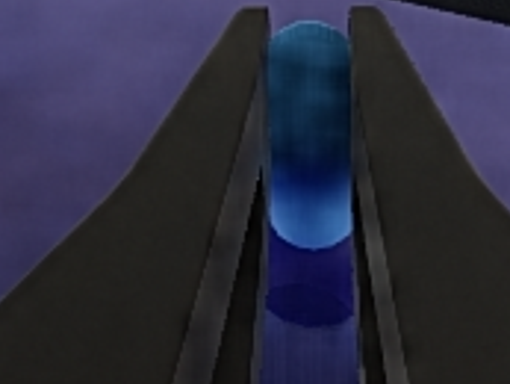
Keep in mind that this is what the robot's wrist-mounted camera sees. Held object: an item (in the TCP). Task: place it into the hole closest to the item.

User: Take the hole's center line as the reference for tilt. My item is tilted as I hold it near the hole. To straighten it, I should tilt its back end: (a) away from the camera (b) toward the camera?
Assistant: a
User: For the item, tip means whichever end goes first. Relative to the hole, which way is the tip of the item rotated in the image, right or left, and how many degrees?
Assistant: Right, 7 degrees
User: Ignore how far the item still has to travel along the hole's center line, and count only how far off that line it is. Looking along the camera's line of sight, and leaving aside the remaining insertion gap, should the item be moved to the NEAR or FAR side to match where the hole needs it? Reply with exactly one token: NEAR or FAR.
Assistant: NEAR
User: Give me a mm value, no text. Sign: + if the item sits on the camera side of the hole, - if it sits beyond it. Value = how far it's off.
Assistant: -2.9
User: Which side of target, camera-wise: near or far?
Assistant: Far.
